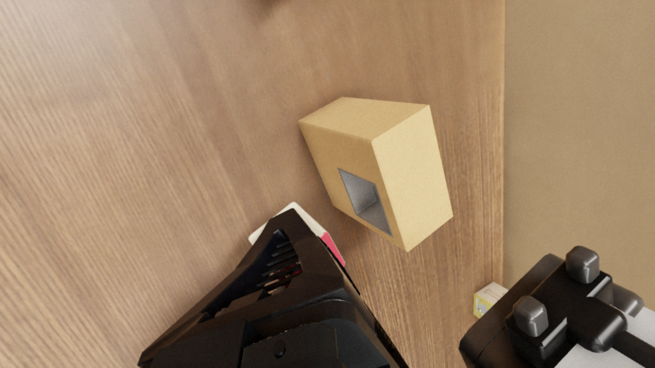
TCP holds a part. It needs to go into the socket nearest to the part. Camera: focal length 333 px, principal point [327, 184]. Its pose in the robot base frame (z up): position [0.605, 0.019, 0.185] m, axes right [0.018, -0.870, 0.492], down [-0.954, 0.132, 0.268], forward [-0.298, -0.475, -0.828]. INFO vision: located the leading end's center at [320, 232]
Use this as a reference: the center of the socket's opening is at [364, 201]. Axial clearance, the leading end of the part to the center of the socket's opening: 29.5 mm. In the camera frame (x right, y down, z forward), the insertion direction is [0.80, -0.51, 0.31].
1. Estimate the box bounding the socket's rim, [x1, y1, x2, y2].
[339, 169, 391, 235]
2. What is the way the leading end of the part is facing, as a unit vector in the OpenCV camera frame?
[0.76, -0.61, 0.24]
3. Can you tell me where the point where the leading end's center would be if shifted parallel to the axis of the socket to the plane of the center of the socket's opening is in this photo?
[364, 201]
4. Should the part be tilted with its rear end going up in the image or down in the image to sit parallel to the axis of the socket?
Up
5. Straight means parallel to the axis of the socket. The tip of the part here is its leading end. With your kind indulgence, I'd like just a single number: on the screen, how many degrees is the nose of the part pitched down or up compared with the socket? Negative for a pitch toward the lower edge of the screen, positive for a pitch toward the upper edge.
+5°
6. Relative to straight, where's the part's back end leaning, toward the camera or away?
It's leaning away from the camera.
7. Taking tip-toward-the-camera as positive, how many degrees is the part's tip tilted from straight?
5 degrees
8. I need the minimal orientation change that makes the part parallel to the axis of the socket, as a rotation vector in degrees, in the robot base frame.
[0, 0, -7]
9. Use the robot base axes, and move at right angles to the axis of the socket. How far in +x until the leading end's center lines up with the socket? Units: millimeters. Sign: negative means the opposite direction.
0
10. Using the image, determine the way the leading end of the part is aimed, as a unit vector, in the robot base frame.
[0.52, -0.85, 0.01]
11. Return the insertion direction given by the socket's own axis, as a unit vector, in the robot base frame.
[0.41, -0.91, 0.00]
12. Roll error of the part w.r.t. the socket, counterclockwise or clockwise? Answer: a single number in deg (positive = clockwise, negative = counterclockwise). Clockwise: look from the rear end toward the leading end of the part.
12
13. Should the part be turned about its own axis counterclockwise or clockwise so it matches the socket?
Counterclockwise
